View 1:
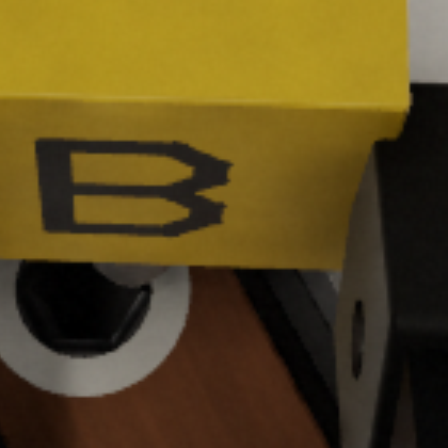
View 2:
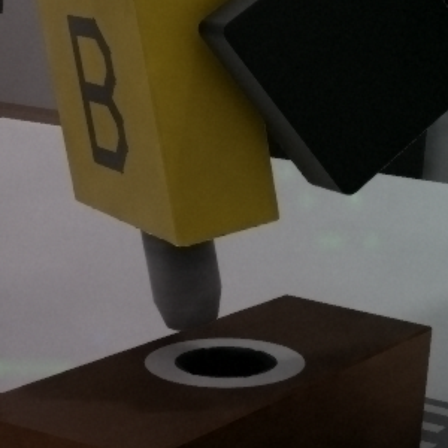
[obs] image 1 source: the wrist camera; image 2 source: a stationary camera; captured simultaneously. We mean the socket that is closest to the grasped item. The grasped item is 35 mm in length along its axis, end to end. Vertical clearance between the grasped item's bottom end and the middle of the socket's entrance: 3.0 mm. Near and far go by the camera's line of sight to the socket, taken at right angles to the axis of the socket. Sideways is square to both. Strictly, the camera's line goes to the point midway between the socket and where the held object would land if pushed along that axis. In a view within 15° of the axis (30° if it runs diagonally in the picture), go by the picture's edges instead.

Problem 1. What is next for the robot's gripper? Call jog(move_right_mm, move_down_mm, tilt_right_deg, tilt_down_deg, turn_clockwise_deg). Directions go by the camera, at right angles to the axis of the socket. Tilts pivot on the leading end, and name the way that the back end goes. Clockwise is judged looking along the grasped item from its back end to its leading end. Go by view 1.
jog(-3.4, 2.0, -5, 13, 0)
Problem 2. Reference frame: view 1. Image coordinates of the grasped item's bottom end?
(131, 254)
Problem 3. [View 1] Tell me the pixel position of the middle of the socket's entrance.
(83, 289)
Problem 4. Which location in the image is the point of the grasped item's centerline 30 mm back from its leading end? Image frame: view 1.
(135, 57)
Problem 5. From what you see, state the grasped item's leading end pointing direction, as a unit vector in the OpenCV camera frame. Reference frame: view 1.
[0.02, 0.37, 0.93]
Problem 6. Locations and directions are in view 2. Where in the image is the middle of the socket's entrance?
(226, 361)
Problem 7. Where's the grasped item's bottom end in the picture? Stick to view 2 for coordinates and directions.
(193, 323)
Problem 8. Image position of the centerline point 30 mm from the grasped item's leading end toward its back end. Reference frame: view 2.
(137, 7)
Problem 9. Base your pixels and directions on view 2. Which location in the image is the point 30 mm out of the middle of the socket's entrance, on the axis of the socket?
(255, 43)
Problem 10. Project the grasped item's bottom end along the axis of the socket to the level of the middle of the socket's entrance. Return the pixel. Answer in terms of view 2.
(190, 353)
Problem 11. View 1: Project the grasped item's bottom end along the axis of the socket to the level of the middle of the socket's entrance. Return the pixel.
(135, 259)
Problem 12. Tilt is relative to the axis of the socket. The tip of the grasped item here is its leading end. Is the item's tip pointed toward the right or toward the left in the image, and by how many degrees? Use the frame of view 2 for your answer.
Toward the right, 13°
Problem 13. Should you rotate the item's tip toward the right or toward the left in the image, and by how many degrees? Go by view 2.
Toward the left, 13°
